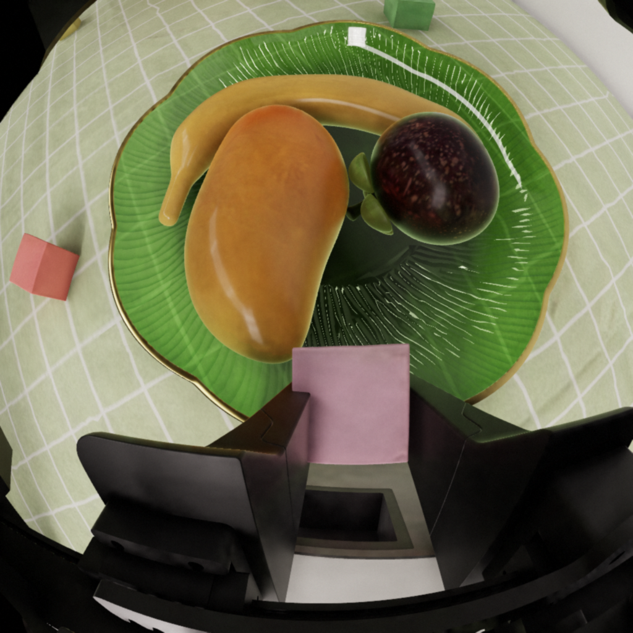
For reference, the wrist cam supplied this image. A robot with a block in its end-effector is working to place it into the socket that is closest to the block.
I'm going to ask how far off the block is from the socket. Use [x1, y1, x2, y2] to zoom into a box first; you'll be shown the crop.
[190, 343, 480, 633]
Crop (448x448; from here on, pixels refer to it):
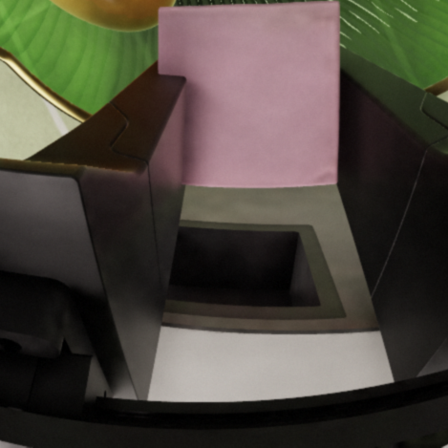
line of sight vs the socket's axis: 60.5 deg
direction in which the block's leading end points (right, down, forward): [0.02, 0.99, -0.15]
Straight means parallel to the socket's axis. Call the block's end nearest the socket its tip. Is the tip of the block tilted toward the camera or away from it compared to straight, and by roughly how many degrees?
Toward the camera, 2.1°
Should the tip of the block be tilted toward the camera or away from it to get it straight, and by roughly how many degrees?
Away from the camera, 2.1°
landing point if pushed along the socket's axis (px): [245, 258]
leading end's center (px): [256, 164]
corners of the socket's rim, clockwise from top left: [164, 222], [299, 231], [322, 307], [140, 296]
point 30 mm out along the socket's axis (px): [245, 138]
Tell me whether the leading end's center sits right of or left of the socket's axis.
right
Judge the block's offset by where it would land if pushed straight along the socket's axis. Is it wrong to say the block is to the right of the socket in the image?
No
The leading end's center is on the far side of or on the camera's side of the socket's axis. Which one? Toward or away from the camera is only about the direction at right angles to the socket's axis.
far side
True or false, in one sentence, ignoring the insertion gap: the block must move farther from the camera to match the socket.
False, it must not move farther from the camera.
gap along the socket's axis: 23.7 mm
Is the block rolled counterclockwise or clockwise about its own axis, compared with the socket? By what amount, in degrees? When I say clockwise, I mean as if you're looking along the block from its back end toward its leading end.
9.4 deg clockwise
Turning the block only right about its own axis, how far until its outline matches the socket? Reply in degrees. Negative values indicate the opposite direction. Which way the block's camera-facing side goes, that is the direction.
9.4
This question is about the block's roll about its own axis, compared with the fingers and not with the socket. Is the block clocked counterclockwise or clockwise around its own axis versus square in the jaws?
clockwise
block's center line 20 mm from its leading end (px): [255, 73]
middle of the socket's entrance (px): [232, 261]
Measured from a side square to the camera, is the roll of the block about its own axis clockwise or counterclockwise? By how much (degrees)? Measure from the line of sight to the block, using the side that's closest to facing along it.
6.4 deg clockwise
